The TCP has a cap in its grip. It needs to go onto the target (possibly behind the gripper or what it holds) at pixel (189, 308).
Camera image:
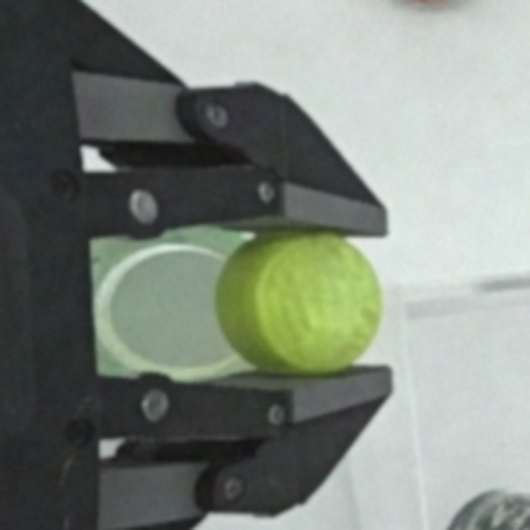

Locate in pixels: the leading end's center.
(290, 303)
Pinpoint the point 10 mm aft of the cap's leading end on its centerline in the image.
(320, 302)
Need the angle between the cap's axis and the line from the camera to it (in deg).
33
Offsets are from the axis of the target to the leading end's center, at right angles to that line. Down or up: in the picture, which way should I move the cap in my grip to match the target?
down
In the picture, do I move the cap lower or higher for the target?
Move it lower in the picture.
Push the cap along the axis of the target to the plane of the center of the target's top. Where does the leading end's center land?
(270, 307)
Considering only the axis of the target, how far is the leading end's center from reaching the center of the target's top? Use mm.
Hard to tell when looking along the axis: roughly 7 to 26 mm. A side view would help.
